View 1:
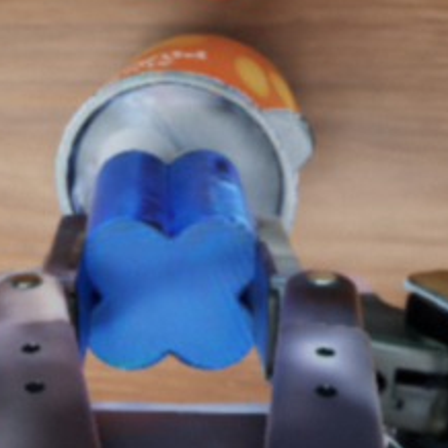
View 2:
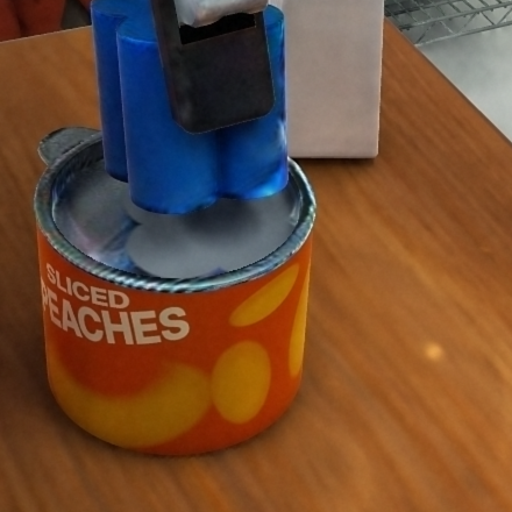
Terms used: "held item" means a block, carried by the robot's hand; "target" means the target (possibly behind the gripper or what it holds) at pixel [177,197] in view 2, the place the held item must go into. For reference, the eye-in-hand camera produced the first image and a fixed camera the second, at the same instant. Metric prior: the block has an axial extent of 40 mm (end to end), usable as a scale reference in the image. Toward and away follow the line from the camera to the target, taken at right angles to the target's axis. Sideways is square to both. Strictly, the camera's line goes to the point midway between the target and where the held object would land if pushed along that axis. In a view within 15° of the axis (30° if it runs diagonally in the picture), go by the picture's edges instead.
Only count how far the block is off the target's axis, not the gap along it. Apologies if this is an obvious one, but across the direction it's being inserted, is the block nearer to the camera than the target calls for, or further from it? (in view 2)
further
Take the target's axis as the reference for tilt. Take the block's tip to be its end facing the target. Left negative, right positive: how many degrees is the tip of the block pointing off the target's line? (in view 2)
4°
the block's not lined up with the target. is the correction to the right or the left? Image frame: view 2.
to the left
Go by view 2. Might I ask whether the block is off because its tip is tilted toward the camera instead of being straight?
Yes
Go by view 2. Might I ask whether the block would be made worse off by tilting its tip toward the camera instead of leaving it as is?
Yes
